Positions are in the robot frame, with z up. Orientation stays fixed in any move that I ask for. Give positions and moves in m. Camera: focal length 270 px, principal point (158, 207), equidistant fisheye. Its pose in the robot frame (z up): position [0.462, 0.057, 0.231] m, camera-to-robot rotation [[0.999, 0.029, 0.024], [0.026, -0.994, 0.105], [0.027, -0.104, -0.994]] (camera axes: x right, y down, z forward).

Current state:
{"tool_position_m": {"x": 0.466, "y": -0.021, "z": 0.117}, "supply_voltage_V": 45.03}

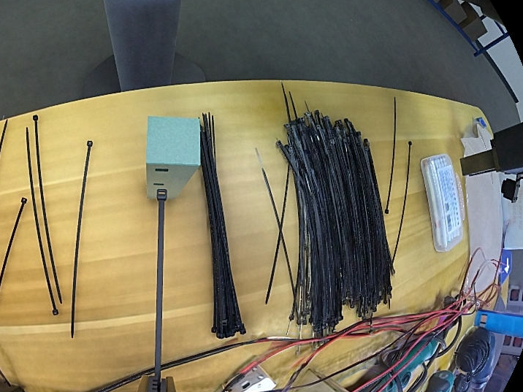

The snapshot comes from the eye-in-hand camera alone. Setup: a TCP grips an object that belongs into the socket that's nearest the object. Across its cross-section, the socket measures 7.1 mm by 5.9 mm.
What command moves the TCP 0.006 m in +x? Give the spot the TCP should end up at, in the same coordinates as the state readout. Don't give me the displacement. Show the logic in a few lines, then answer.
Now at {"x": 0.466, "y": -0.021, "z": 0.117}
Move by {"x": 0.006, "y": 0.000, "z": 0.000}
x: 0.466 + 0.006 = 0.472
y: -0.021 + 0.000 = -0.021
z: 0.117 + 0.000 = 0.117
=> {"x": 0.472, "y": -0.021, "z": 0.117}
